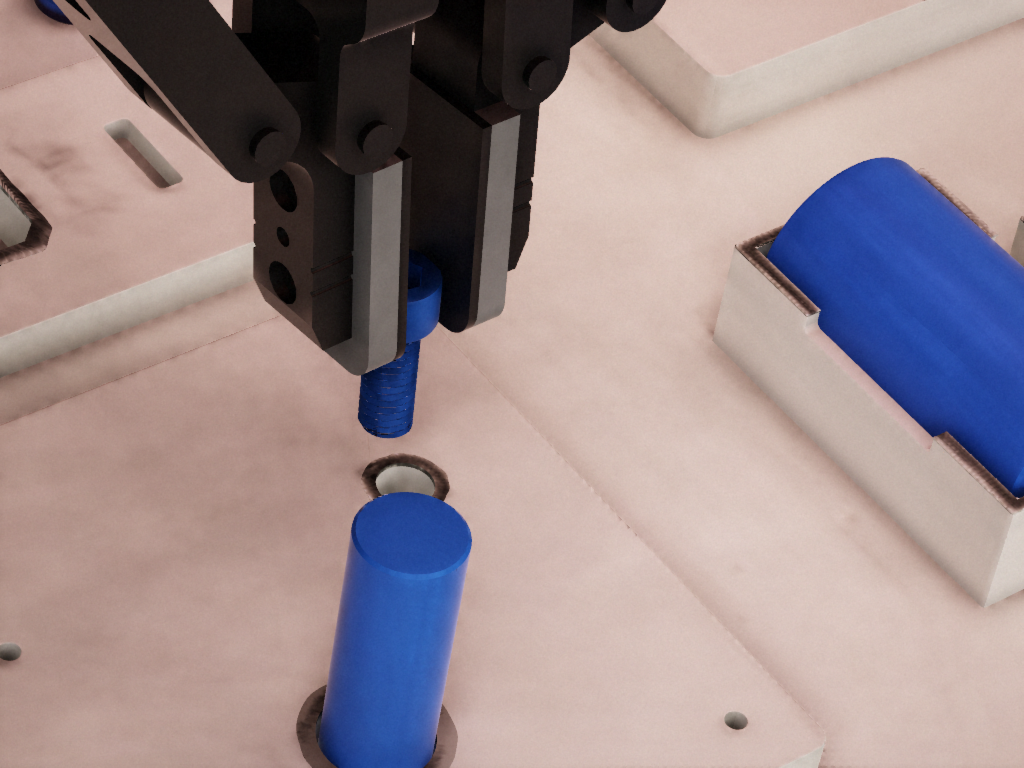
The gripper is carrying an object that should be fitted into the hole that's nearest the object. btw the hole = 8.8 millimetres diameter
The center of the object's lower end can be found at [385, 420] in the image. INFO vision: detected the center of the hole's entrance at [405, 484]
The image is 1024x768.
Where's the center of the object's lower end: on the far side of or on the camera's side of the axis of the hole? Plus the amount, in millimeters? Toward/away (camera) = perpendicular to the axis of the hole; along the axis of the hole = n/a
Far side, 5.6 mm
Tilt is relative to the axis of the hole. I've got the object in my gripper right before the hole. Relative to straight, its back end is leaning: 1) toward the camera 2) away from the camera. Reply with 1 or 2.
2
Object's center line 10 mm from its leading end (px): [389, 369]
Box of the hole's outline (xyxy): [375, 462, 435, 505]
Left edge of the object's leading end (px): [357, 417]
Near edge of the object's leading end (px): [381, 438]
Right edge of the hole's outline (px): [435, 488]
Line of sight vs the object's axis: 48.4 degrees
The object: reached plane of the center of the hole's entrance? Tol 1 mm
No
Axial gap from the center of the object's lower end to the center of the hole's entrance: 6.8 mm
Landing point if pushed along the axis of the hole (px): [379, 452]
